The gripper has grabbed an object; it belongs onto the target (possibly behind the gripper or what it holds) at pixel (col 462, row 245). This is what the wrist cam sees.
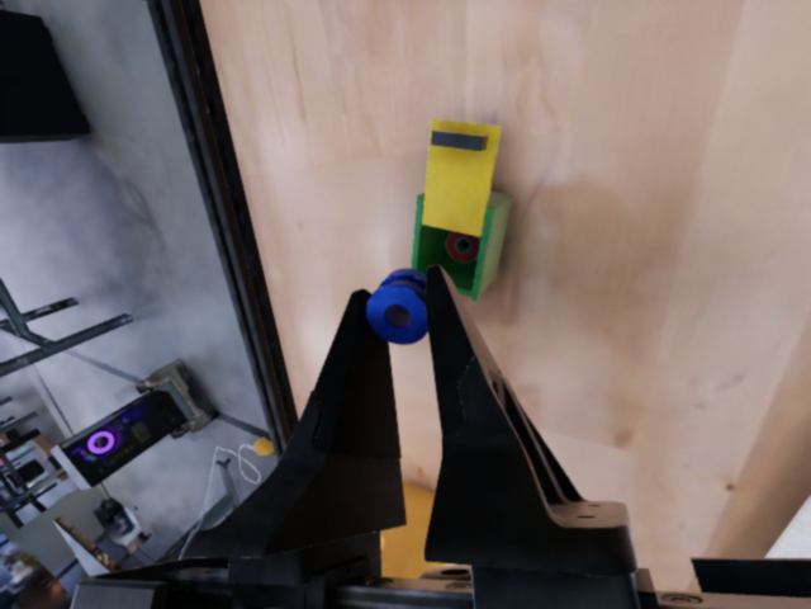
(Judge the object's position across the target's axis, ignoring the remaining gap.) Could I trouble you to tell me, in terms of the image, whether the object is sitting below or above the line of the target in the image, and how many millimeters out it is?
Above, 3.7 mm
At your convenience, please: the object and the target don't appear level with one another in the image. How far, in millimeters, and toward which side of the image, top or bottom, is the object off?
Toward the top, 3.7 mm
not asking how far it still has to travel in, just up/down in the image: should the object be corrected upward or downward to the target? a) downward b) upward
a
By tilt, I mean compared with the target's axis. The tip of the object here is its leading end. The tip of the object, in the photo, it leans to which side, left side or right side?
left
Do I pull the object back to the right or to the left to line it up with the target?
left
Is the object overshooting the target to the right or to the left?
right
